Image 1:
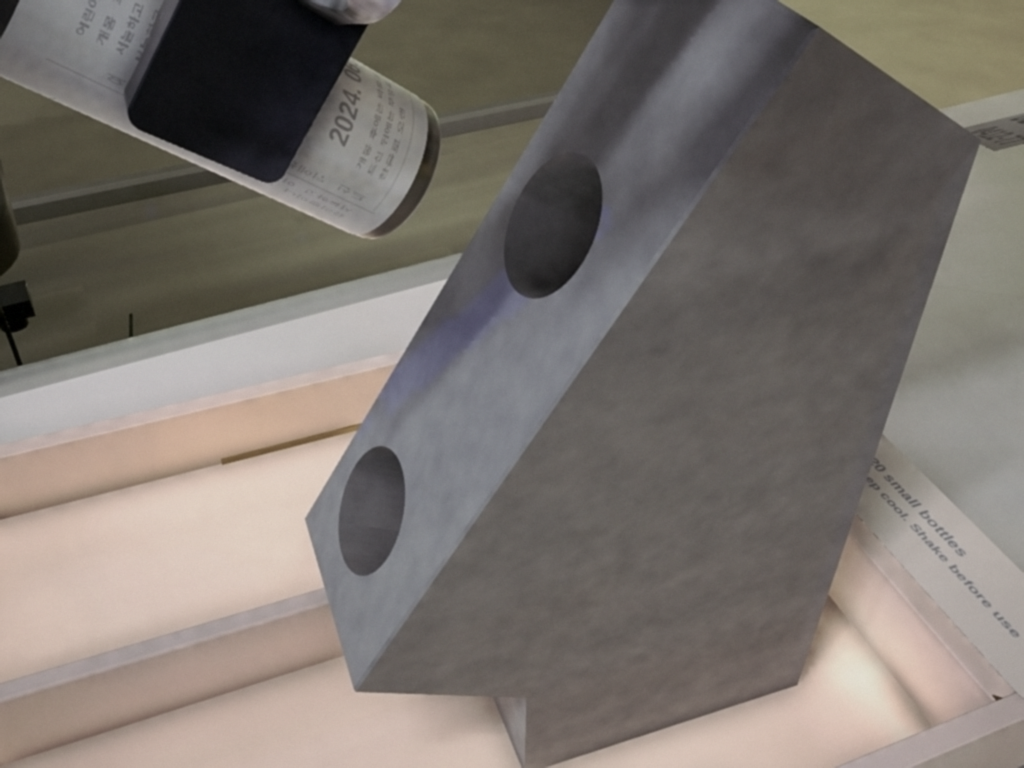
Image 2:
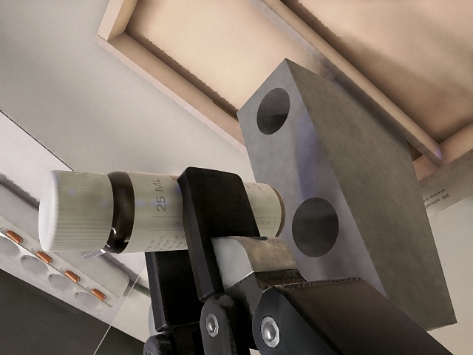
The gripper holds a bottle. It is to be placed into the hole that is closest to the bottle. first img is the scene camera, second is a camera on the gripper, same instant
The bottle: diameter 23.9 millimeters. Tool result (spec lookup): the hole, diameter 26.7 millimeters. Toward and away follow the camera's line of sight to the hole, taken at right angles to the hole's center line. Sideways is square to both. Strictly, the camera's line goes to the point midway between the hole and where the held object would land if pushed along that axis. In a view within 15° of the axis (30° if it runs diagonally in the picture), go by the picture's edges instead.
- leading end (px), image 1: (399, 173)
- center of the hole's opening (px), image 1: (550, 225)
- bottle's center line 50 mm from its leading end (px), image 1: (88, 13)
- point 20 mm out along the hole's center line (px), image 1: (457, 187)
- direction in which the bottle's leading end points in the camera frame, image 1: [0.72, 0.28, 0.63]
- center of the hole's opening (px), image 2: (313, 226)
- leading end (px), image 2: (266, 213)
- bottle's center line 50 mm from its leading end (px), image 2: (147, 212)
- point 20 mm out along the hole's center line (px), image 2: (281, 222)
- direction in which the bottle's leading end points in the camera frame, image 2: [0.78, 0.08, 0.62]
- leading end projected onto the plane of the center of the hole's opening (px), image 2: (315, 221)
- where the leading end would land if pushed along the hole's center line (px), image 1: (541, 229)
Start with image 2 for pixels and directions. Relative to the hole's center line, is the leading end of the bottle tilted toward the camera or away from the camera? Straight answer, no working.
away
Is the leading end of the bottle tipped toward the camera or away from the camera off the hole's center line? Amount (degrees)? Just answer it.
away, 2 degrees
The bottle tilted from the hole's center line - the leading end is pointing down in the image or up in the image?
up
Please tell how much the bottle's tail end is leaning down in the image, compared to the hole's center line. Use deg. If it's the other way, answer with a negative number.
+5
